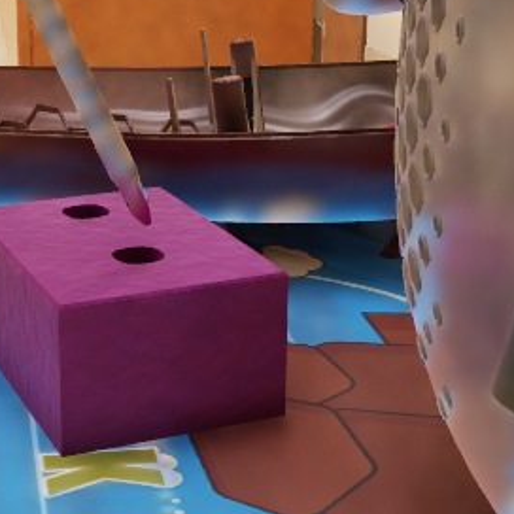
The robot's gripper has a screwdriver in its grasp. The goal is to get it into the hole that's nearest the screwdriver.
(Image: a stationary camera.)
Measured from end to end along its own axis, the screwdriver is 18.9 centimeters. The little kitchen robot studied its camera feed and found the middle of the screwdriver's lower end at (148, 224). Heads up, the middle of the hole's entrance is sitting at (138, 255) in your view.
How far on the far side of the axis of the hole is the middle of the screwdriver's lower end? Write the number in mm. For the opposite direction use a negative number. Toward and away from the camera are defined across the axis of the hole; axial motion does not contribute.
+0.7

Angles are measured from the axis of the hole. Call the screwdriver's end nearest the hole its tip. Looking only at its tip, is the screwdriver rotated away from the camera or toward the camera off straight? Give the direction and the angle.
Away from the camera, 11.2°

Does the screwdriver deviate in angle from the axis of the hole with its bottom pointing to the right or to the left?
Right

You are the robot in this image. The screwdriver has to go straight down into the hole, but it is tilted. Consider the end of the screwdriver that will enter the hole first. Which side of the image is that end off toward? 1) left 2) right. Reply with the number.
2
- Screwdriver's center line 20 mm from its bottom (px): (101, 126)
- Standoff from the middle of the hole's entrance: 5.3 mm
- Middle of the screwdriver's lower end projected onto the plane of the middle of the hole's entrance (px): (148, 253)
